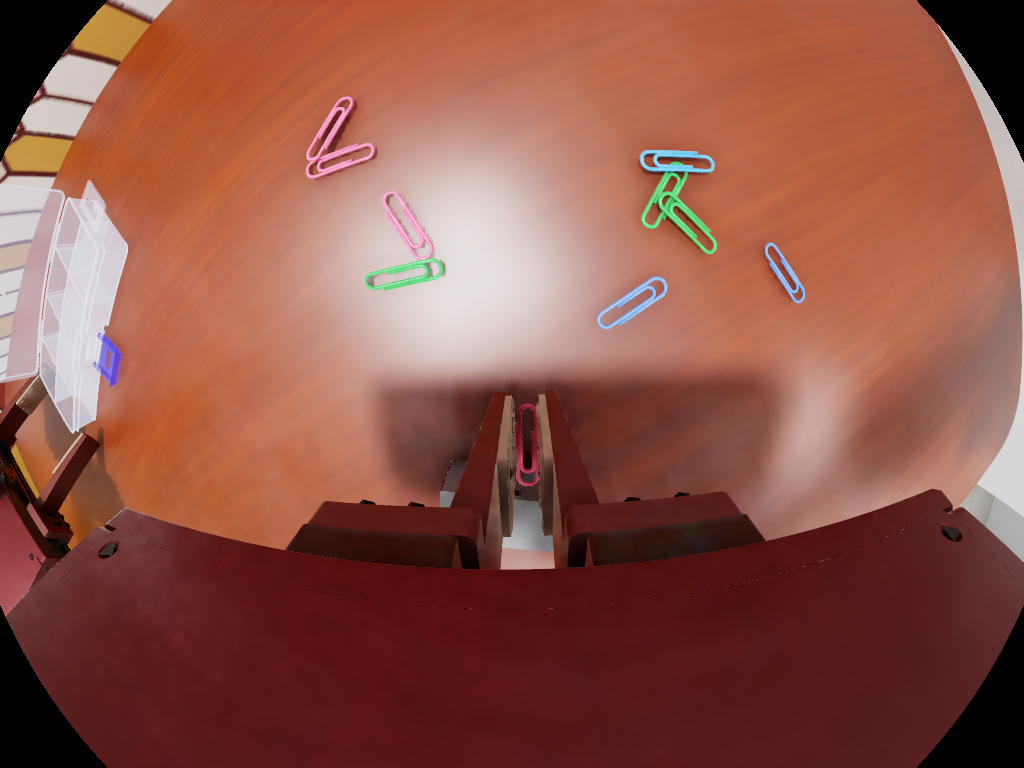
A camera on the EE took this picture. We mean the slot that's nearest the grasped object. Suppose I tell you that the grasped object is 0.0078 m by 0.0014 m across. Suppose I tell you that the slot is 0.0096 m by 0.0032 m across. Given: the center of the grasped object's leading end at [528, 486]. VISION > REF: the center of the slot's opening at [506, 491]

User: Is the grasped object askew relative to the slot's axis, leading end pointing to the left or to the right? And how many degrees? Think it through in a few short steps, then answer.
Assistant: Leading end at [528, 486]
20 mm back along its center line: [526, 429]
If it were straight, that would be at [536, 431]
The difference has a component of 9.8 px to the left
At about 3.21 px/mm, that's 9.8 / 3.21 = 3.1 mm
Its back end leans asin(3.1 / 20) = 9° that way, so its leading end points to the right
Final answer: right, 9°

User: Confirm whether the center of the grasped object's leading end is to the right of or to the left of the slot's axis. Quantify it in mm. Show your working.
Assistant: Leading end at [528, 486], slot at [506, 491]
Gap along the axis ≈ 3.2 mm
Pushed straight in, it lands at [527, 494]
Its miss has a component of 21.2 px to the right
Scale that way ≈ 3.0 px/mm
Offset = 21.2 / 3.0 = 7.1 mm
Final answer: right, 7.1 mm

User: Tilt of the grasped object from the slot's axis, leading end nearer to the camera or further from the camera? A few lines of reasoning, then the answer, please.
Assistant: If it were straight, the grasped object would be seen about 59° from end-on
It's seen about 64° from end-on
Its back end leans 64 - 59 = 5° further from the camera, so its leading end points nearer to the camera
Final answer: nearer

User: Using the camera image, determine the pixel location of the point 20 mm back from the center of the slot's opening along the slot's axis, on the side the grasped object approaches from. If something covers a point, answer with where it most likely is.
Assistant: [512, 438]

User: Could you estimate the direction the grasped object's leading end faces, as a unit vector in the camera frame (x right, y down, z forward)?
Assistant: [0.04, 0.98, 0.19]

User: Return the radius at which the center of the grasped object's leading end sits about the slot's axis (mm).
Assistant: 7.1 mm
